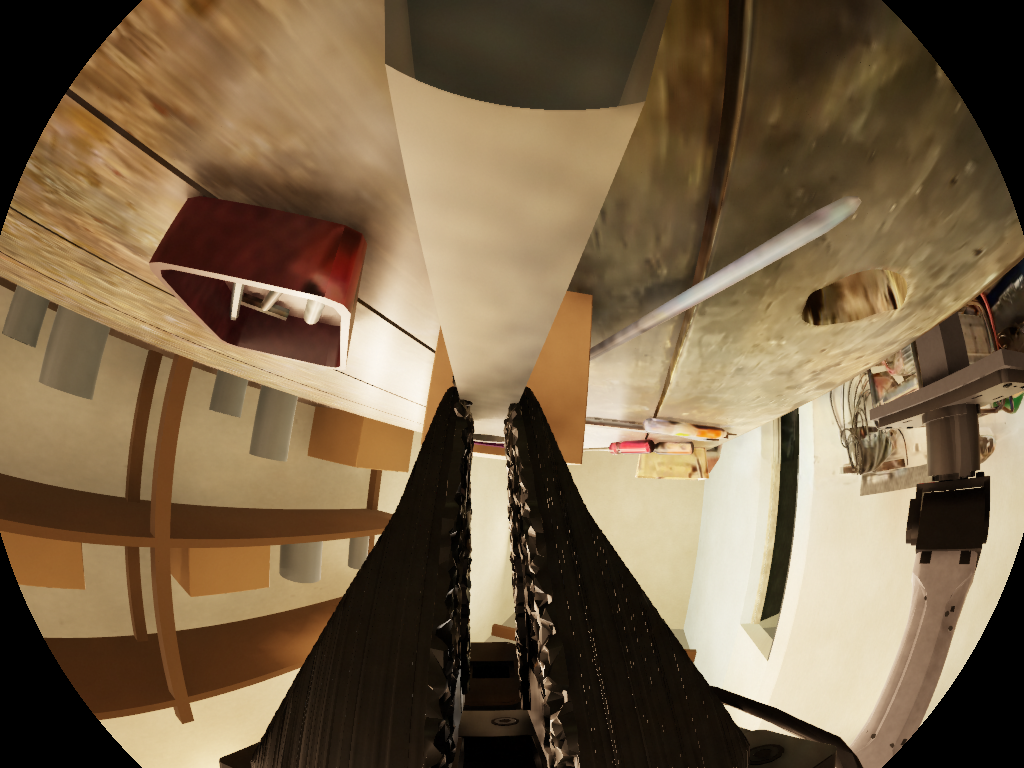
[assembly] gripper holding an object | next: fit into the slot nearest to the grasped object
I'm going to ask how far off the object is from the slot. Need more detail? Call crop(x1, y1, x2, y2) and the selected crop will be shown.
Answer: crop(390, 340, 570, 520)
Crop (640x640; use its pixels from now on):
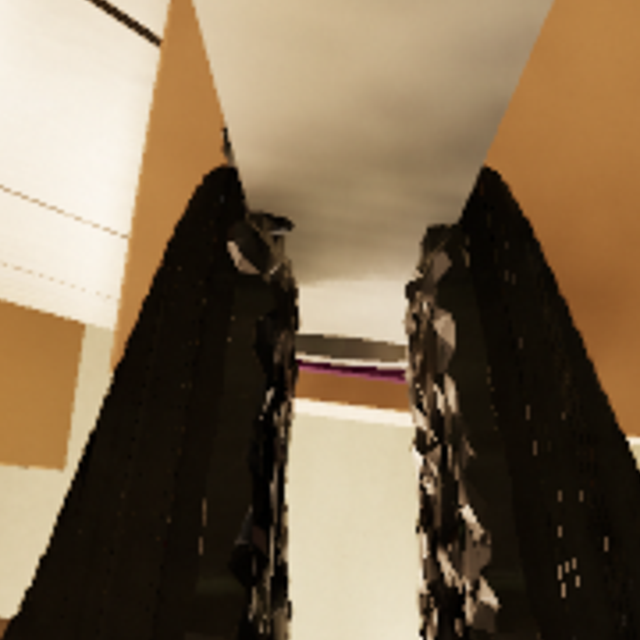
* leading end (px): [344, 333]
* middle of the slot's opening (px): [410, 339]
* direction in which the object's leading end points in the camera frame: [-0.08, 0.27, 0.96]
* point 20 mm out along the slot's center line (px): [423, 318]
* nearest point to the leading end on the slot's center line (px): [413, 335]
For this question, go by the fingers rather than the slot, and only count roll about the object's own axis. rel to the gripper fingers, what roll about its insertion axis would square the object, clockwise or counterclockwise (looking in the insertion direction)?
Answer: counterclockwise
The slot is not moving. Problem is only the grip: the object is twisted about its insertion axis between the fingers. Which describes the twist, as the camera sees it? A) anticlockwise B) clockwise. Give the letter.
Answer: B
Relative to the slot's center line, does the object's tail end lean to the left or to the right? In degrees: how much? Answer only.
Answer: right, 0.5 degrees
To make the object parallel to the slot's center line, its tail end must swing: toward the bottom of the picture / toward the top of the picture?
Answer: down
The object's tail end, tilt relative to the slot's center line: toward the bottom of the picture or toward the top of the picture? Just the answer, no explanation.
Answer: up
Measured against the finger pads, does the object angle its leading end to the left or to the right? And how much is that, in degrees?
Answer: left, 0.6 degrees
